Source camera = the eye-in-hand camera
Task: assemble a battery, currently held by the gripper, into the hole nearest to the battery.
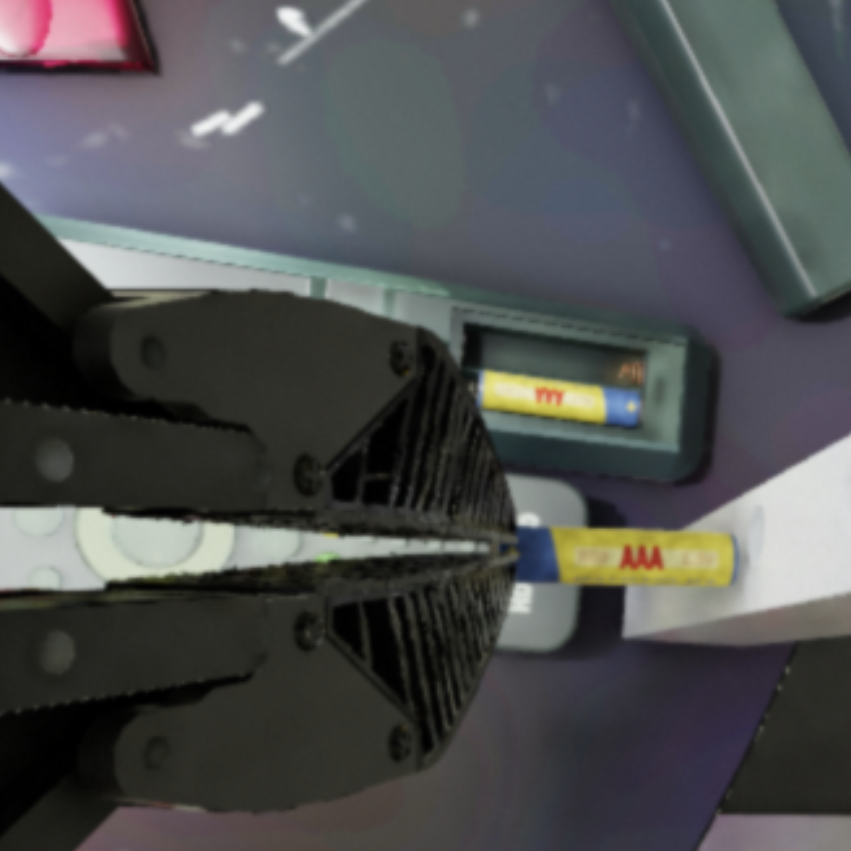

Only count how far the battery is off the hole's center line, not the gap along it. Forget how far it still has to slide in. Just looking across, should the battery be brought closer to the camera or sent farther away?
closer
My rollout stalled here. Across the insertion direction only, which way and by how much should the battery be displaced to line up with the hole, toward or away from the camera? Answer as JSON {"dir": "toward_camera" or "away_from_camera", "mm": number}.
{"dir": "toward_camera", "mm": 7.1}
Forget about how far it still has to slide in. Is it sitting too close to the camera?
No
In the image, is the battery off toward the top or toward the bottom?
Bottom
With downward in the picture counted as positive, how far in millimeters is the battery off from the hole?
+5.2 mm
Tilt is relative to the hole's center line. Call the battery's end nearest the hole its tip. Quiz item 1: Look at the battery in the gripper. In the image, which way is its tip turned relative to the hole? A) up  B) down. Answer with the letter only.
A
